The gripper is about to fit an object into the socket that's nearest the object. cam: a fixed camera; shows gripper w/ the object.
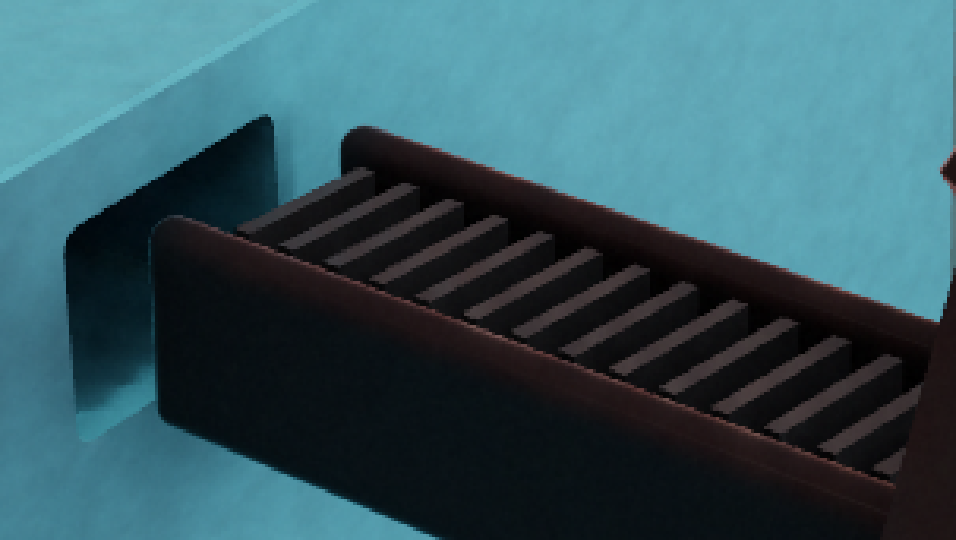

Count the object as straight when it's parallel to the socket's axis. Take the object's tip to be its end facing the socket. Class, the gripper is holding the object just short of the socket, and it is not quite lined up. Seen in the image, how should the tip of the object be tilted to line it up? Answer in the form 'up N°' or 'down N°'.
down 3°

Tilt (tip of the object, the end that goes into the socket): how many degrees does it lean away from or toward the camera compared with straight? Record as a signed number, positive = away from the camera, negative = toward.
5°

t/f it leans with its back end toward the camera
true

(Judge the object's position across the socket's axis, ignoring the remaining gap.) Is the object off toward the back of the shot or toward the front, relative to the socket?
Toward the back

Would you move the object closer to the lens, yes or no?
Yes

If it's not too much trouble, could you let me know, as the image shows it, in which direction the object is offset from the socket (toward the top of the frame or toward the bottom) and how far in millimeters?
Toward the top of the frame, 1.9 mm
